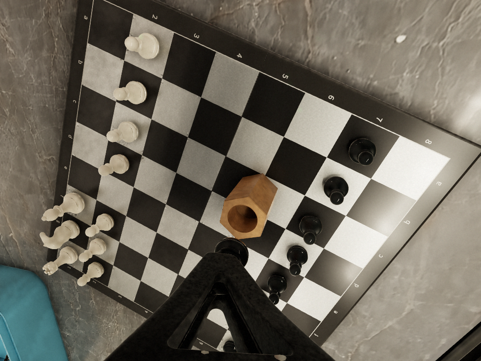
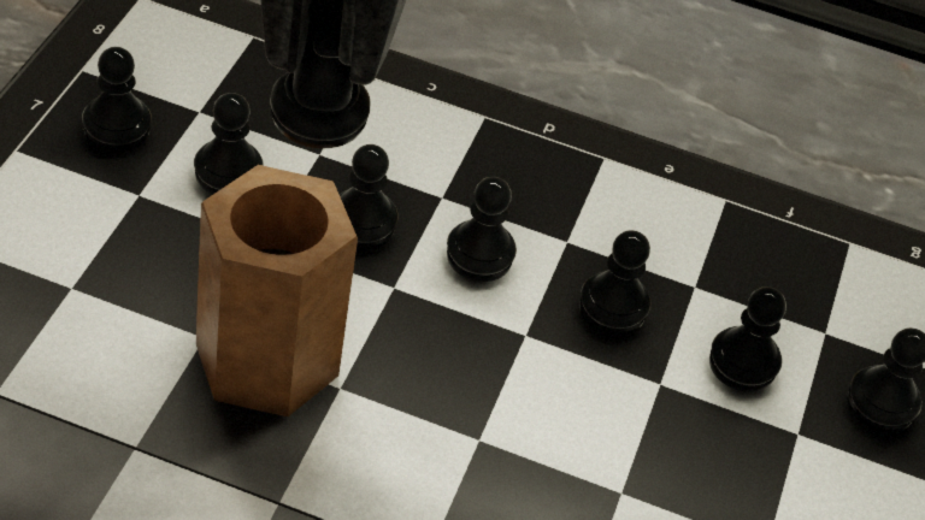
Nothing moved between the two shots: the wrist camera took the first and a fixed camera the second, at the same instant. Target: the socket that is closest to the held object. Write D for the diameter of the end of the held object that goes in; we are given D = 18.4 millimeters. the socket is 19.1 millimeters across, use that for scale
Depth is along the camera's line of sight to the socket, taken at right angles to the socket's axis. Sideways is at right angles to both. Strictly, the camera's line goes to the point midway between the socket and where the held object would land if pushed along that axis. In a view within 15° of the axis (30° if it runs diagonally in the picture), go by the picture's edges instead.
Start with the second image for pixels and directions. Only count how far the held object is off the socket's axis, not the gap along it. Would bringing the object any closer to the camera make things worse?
No
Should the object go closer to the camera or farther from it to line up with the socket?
Closer
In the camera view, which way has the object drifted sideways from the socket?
To the right
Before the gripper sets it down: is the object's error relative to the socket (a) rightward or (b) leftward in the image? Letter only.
a
